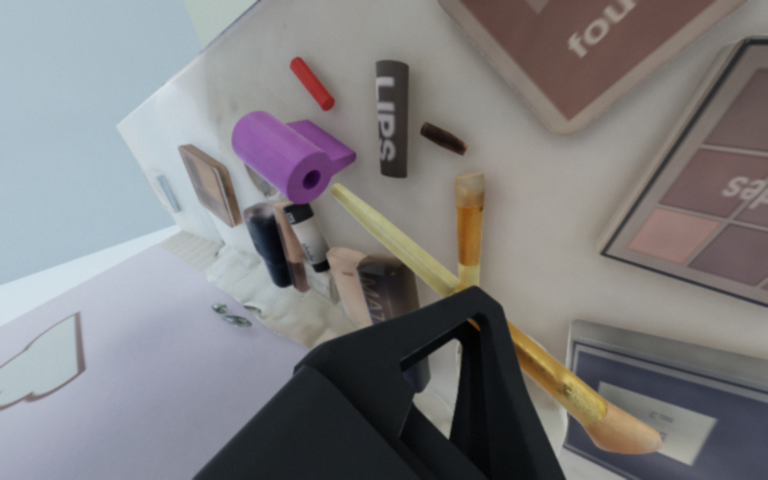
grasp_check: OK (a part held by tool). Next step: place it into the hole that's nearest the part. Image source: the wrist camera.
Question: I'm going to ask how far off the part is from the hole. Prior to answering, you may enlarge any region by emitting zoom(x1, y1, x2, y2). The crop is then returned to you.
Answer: zoom(260, 130, 390, 260)
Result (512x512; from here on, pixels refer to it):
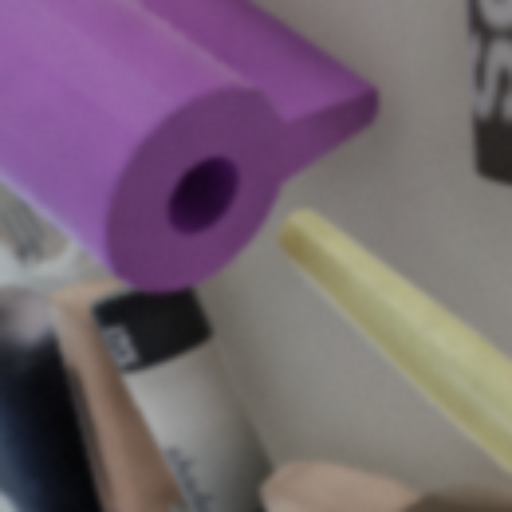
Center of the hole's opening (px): (204, 196)
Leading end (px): (292, 227)
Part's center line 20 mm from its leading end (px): (393, 312)
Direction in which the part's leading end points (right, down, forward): [-0.73, -0.62, 0.28]
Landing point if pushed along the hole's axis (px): (235, 184)
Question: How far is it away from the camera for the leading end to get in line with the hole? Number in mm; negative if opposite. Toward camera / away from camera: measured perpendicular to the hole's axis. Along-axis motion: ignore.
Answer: -4
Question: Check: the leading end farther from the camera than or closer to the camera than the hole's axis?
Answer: Farther
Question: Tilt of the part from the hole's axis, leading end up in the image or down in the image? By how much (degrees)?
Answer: 2 degrees up
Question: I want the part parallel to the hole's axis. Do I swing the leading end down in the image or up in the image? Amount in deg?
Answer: 2 degrees down
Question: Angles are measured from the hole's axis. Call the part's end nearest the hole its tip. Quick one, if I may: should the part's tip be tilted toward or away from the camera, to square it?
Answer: Toward
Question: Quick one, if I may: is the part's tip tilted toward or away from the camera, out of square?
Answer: Away
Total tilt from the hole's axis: 4 degrees
